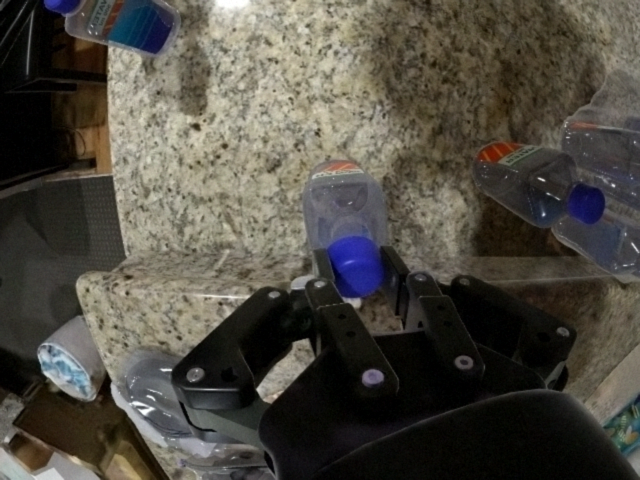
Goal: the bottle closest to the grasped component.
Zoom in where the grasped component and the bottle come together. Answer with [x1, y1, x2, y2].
[280, 180, 410, 310]
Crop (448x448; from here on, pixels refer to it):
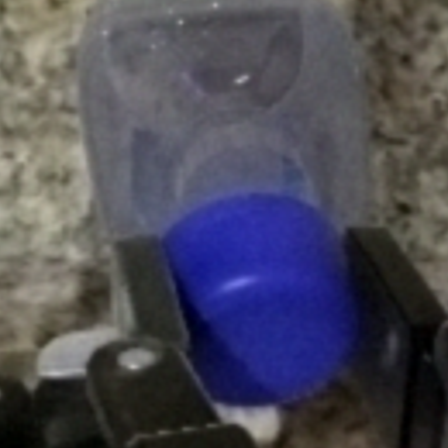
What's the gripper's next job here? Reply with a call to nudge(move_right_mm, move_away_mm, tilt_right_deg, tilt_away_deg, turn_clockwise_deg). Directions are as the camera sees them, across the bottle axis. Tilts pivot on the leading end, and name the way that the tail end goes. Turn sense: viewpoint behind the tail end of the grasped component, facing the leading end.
nudge(2.2, 2.6, 0, -21, 0)
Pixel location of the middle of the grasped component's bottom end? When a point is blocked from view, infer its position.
[246, 265]
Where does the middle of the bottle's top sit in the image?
[248, 213]
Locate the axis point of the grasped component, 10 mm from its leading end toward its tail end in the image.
[255, 311]
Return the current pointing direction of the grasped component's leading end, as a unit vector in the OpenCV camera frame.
[-0.08, -0.66, 0.75]
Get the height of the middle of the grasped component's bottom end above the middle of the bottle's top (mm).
28
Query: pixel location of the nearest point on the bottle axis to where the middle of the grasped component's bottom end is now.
[263, 277]
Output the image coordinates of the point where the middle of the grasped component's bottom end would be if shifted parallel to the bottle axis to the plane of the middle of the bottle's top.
[233, 202]
